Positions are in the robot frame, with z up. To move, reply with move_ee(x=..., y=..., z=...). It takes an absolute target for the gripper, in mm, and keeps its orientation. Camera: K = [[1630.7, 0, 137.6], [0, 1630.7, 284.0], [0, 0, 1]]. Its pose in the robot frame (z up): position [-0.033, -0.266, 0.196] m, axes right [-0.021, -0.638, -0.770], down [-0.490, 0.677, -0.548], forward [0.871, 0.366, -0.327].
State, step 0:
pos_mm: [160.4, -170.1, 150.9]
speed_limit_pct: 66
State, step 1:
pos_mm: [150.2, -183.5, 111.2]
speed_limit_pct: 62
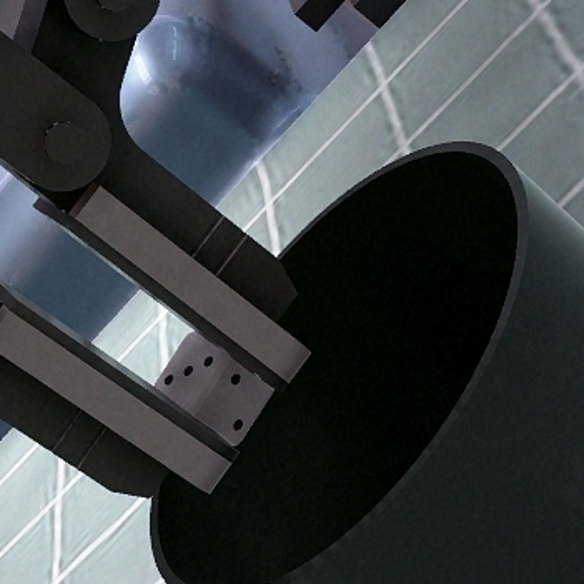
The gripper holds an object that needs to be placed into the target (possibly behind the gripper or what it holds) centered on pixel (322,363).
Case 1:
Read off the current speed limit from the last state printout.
62%

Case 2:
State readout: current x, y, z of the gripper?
[150.2, -183.5, 111.2]

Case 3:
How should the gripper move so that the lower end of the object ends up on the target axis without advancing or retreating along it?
move_ee(x=150.4, y=-196.3, z=111.2)
